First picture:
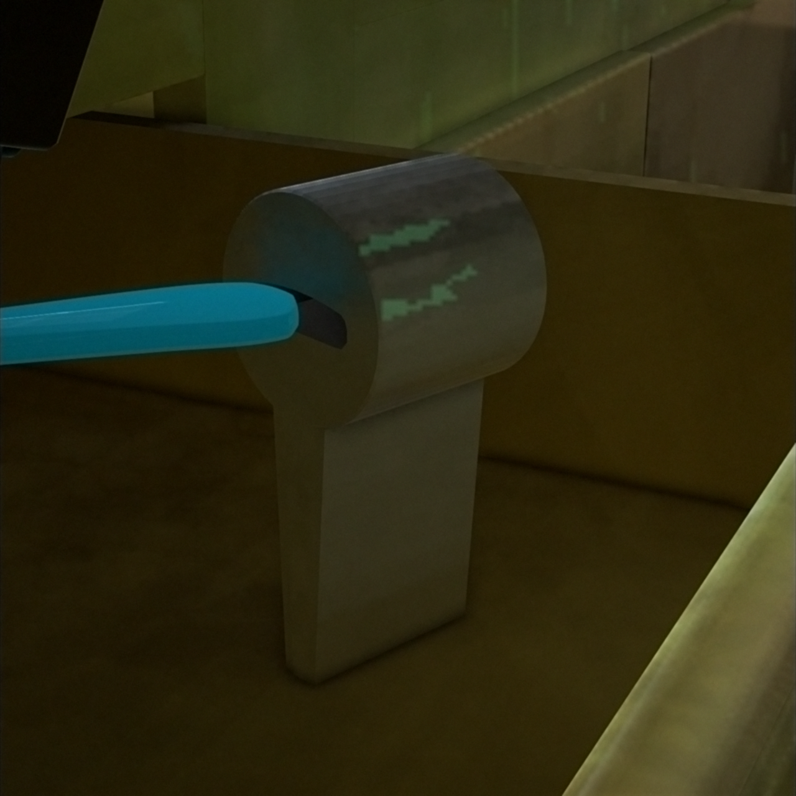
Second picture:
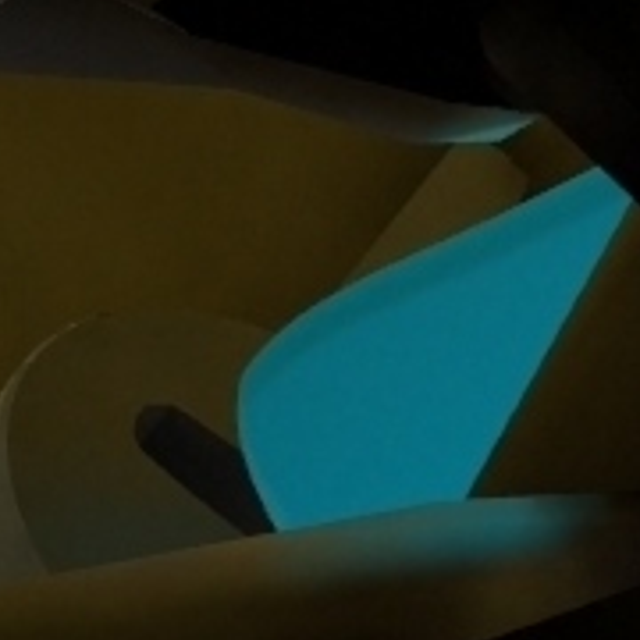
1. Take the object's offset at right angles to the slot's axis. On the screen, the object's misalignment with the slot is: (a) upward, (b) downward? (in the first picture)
(a) upward
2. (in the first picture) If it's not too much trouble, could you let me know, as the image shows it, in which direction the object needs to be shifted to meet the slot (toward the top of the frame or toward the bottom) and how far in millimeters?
Toward the bottom of the frame, 1.4 mm
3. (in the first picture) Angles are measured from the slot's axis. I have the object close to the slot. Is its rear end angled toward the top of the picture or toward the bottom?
Top
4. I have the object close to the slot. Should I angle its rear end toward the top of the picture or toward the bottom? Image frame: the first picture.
Bottom
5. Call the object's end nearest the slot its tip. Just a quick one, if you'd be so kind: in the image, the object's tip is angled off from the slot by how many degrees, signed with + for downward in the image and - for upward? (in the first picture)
+9°
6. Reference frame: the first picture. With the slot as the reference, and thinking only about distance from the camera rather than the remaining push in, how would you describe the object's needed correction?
Further from the camera
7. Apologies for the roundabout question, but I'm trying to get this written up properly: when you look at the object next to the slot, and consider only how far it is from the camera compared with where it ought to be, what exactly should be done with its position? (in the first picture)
Move it farther from the camera
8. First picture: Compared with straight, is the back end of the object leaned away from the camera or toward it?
Away from the camera
